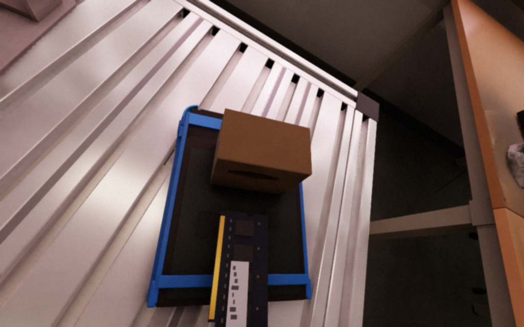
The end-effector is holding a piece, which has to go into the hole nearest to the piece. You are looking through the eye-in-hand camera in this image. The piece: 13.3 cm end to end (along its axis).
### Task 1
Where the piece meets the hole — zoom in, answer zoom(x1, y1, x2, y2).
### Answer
zoom(90, 97, 320, 327)
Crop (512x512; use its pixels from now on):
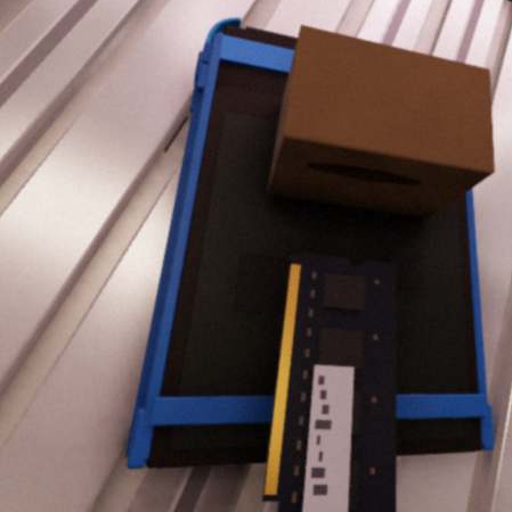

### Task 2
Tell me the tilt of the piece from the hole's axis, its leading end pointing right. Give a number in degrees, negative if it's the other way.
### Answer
-2

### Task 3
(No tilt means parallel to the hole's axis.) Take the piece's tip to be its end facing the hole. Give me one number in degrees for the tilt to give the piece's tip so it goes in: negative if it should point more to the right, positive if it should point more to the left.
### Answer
-2°

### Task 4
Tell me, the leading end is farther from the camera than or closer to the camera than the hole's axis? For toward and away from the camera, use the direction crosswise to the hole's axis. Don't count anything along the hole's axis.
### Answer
farther

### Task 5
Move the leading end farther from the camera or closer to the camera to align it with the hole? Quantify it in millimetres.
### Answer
closer, 2 mm

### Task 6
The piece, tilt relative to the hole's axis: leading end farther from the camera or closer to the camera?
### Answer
farther

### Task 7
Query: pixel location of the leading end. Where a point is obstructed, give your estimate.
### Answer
(344, 258)

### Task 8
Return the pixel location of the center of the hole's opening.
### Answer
(365, 174)

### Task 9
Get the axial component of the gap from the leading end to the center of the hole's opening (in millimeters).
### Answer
25 mm

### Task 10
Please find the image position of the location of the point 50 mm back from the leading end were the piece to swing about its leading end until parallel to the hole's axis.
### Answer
(326, 469)

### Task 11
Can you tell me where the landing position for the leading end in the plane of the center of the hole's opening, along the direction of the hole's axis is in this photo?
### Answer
(352, 175)

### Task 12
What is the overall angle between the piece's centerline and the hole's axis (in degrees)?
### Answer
6°
